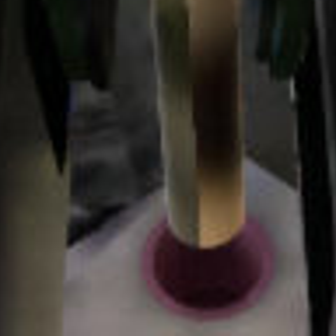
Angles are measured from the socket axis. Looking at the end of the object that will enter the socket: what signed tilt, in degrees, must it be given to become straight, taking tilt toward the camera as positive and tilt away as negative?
-2°

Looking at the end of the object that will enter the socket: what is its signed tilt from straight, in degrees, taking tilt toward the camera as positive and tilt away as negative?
2°
